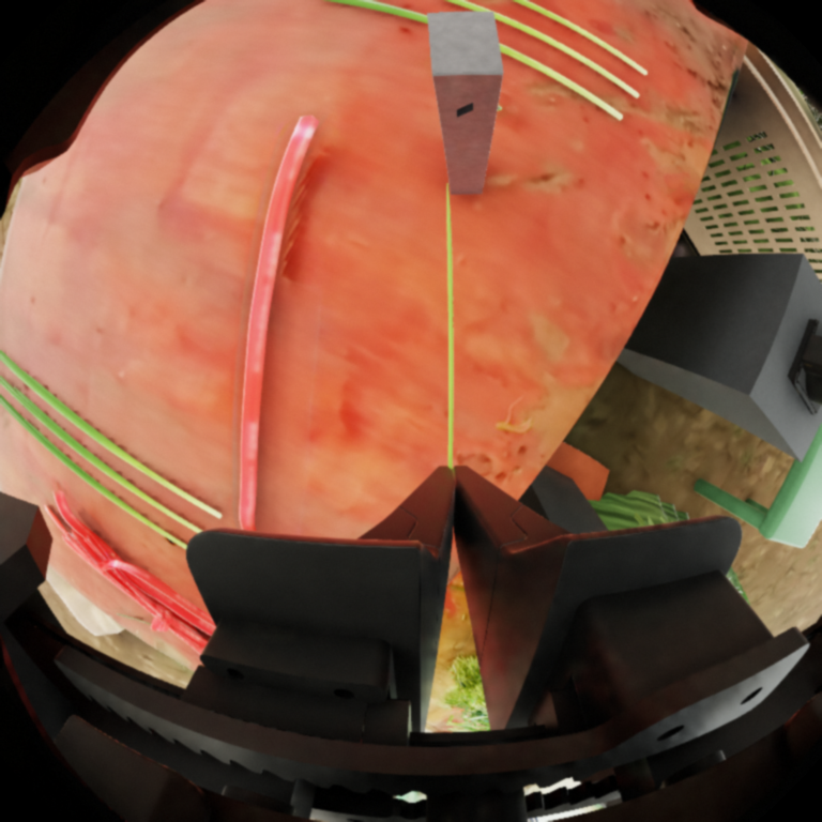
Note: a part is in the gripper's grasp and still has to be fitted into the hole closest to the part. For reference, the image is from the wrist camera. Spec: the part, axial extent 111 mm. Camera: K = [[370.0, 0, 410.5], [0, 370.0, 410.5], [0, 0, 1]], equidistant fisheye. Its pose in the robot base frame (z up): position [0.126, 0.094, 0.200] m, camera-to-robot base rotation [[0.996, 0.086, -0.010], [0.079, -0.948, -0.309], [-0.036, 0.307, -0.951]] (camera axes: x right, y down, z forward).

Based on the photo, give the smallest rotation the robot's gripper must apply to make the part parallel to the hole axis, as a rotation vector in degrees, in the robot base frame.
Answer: [8, 1, 1]

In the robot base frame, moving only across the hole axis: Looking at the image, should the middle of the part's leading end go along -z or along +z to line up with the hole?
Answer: +z

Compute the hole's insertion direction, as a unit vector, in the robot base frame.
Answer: [-0.12, 0.99, 0.00]

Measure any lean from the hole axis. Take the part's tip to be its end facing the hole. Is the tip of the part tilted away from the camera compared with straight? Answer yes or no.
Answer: yes

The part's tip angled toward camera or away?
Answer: away

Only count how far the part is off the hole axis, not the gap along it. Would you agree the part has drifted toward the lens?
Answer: No

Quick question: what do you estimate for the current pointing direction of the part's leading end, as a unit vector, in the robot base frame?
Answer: [-0.09, 0.99, -0.13]

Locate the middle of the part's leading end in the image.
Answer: [447, 183]

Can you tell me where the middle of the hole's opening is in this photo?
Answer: [464, 110]

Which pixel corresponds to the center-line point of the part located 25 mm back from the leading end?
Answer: [449, 264]

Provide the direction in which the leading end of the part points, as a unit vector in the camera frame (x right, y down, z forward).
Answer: [-0.01, -0.98, -0.18]

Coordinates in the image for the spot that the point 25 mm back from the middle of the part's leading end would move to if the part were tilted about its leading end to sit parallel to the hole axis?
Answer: [451, 266]
